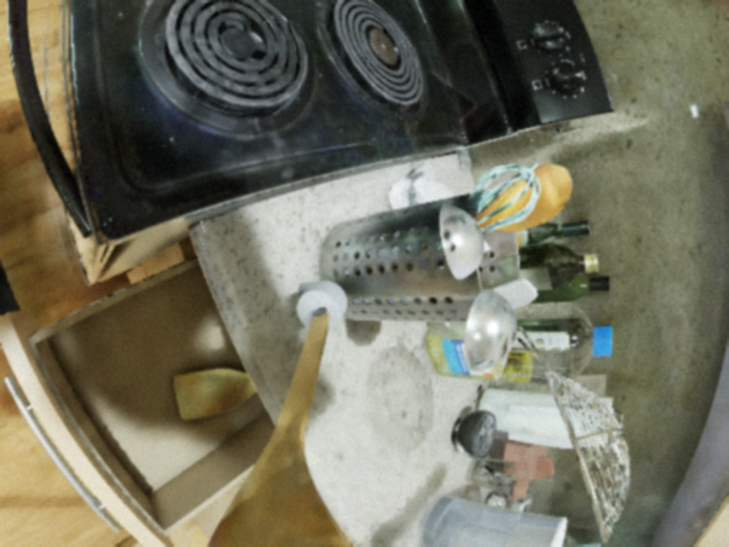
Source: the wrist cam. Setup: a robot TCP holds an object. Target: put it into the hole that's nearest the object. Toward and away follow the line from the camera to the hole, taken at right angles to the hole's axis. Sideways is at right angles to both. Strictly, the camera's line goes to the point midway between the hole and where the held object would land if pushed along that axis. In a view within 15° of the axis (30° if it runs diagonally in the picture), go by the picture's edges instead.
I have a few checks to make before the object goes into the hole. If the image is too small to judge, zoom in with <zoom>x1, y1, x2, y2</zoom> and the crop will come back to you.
<zoom>260, 240, 410, 390</zoom>
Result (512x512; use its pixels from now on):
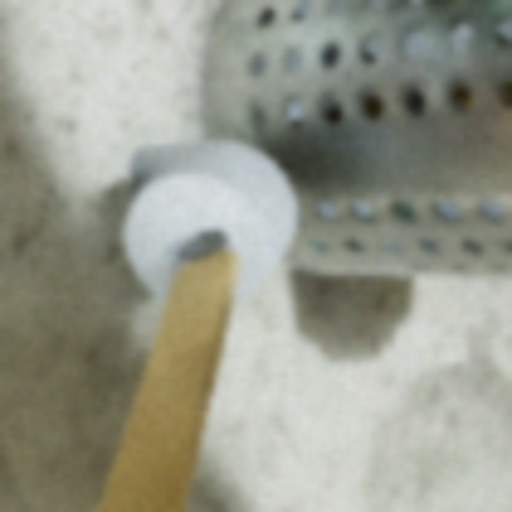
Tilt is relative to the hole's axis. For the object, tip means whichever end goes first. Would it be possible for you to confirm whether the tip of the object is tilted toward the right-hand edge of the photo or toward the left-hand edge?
It is tilted toward the left-hand edge.
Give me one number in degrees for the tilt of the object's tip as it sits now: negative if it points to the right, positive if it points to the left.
+7°
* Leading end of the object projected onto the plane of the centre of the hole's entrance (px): (214,254)
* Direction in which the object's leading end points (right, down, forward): [-0.04, -0.18, 0.98]
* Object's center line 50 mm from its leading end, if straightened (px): (135,348)
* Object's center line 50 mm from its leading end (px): (190,331)
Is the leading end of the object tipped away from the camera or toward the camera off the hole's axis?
Away
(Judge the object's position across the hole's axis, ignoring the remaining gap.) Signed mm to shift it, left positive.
6 mm
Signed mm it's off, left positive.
-6 mm
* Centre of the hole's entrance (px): (194,245)
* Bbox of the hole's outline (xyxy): [161, 229, 228, 262]
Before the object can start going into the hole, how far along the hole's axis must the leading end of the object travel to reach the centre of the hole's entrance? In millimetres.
Can't tell exactly at this size: probably 0 to 22 mm. A closer look would settle it.
